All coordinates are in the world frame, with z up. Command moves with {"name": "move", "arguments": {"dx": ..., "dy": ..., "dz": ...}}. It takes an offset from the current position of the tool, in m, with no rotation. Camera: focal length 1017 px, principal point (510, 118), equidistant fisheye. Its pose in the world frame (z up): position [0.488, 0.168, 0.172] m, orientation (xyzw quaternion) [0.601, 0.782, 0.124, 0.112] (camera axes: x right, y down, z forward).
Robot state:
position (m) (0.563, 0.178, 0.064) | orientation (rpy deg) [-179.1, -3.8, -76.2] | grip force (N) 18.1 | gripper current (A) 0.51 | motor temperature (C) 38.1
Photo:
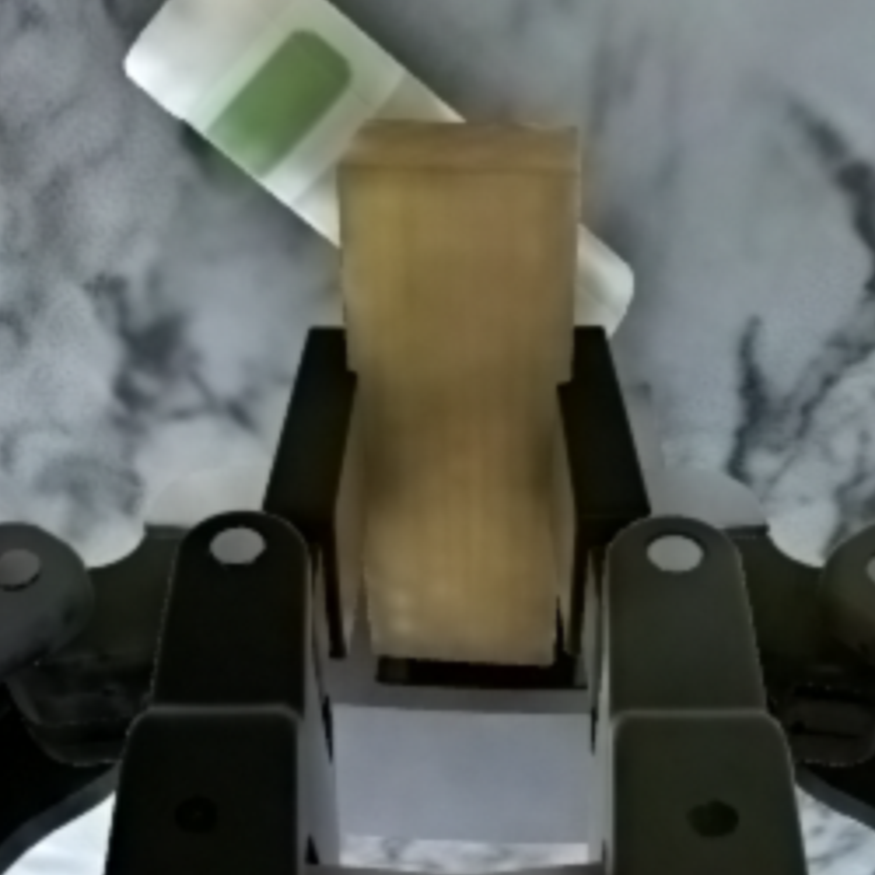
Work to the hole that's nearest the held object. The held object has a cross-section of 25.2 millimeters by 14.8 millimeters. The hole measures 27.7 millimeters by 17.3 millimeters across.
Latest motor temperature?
38.1 C
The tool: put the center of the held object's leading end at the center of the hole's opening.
{"name": "move", "arguments": {"dx": 0.002, "dy": 0.004, "dz": 0.000}}
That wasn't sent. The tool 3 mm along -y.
{"name": "move", "arguments": {"dx": 0.000, "dy": -0.003, "dz": 0.000}}
